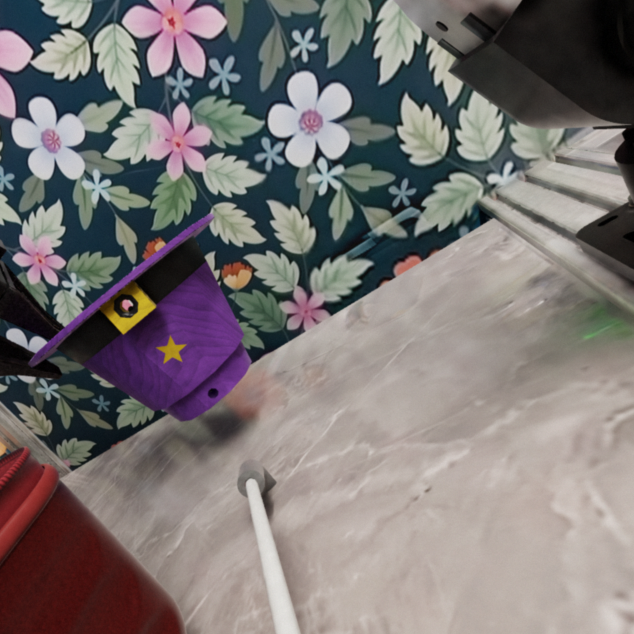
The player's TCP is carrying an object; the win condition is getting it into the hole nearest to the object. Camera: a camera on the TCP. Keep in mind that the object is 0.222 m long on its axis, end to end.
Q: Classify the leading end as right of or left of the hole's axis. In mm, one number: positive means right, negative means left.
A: 0
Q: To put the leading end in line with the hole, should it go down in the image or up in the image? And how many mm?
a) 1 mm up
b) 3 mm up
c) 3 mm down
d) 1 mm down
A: c
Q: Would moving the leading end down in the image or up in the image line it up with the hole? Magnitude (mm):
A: down, 3 mm
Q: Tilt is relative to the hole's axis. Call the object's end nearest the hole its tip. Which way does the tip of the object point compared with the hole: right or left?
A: Left
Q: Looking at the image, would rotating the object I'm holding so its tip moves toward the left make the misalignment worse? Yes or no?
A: Yes
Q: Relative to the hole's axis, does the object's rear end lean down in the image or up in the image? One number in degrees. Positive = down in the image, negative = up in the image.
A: 5.2
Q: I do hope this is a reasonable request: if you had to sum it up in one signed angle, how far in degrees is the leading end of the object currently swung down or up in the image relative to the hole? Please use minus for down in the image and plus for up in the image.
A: +5.2°
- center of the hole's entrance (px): [251, 484]
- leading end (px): [250, 480]
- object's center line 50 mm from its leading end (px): [258, 514]
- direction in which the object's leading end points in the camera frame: [-0.13, -0.04, 0.99]
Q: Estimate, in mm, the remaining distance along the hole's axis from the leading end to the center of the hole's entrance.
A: Hard to tell when looking along the axis: roughly 0 to 8 mm. A side view would settle it.
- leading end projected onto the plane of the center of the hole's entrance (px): [250, 479]
